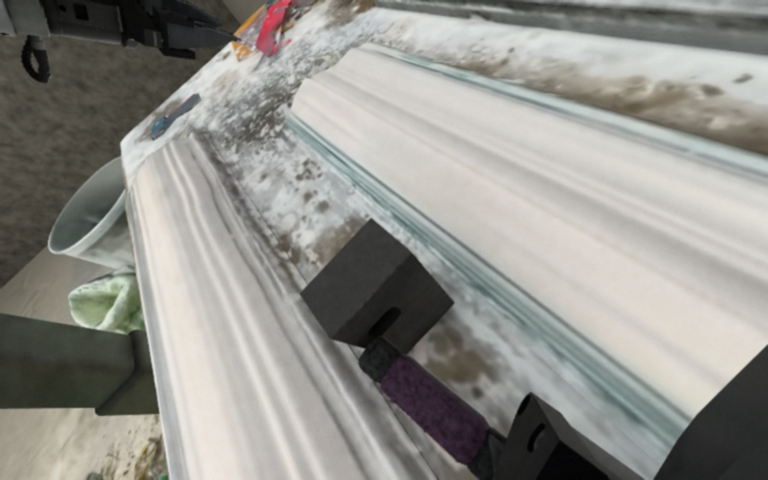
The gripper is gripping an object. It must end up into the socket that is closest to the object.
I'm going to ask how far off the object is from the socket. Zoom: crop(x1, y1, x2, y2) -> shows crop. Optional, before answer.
crop(260, 230, 510, 480)
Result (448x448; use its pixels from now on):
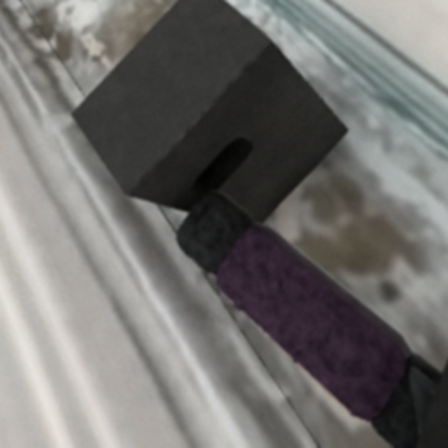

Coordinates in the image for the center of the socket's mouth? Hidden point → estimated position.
[222, 167]

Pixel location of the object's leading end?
[192, 211]

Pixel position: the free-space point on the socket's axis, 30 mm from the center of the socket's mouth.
[297, 254]

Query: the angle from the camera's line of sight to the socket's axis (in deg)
64.9°

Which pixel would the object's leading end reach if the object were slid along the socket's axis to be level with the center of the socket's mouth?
[187, 205]

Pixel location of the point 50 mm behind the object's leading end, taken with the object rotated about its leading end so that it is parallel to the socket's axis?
[324, 384]

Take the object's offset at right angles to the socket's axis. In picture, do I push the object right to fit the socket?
Yes

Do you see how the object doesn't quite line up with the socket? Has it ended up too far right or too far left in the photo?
It's ended up too far left.

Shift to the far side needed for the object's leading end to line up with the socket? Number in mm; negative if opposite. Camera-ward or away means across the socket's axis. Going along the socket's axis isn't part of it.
-3

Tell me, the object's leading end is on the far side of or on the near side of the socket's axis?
Far side

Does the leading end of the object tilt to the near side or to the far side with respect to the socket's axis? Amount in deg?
Near side, 7.5°

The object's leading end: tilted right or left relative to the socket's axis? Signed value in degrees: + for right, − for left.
-10.3
